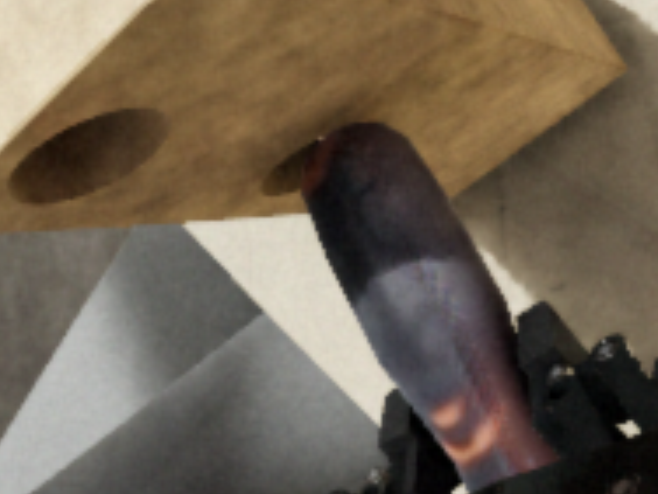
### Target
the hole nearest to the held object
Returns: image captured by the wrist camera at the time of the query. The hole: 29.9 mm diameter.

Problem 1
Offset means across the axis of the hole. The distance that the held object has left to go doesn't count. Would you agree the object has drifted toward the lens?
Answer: Yes

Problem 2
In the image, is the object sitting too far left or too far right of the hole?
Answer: Right

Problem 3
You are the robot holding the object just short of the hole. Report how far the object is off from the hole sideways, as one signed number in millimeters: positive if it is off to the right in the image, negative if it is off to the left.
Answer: +6 mm
